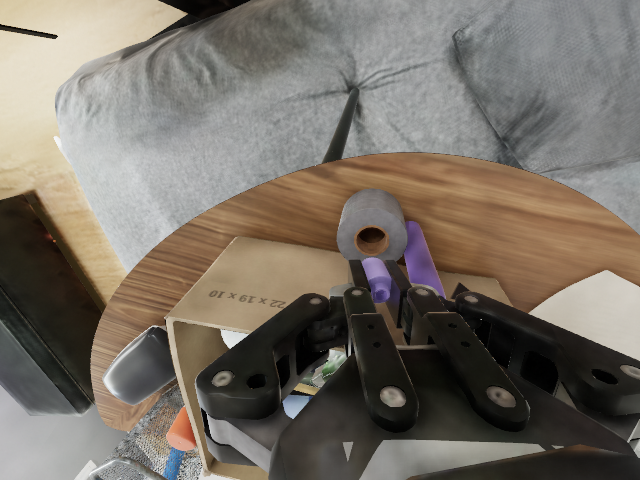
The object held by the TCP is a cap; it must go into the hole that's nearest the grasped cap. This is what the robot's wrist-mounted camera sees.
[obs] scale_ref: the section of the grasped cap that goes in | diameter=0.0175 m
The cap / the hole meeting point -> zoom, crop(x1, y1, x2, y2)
crop(320, 190, 430, 300)
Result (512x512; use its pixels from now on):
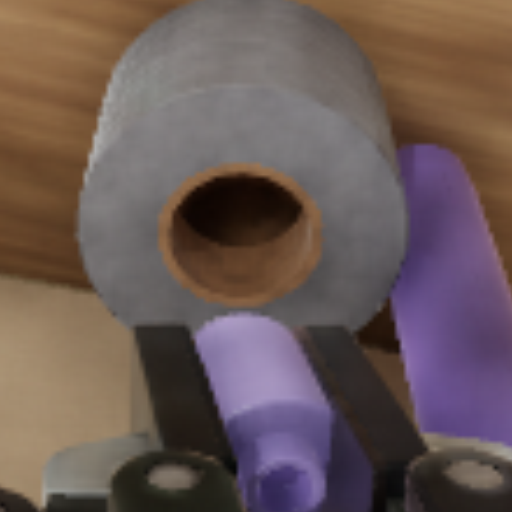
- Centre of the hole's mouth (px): [239, 236]
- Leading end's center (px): [239, 366]
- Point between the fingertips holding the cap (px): [234, 398]
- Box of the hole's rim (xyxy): [169, 174, 311, 296]
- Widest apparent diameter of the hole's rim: 142 px
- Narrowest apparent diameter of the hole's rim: 123 px
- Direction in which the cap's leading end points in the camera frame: [-0.02, -0.44, 0.90]
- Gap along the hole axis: 34.2 mm
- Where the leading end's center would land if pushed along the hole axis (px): [240, 236]
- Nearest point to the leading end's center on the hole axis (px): [237, 366]
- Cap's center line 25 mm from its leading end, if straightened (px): [237, 493]

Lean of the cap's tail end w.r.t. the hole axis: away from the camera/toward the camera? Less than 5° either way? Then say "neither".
neither

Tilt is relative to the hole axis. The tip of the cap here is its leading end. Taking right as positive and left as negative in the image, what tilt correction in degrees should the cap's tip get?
10°

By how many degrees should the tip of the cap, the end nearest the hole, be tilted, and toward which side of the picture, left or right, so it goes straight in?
10° to the right
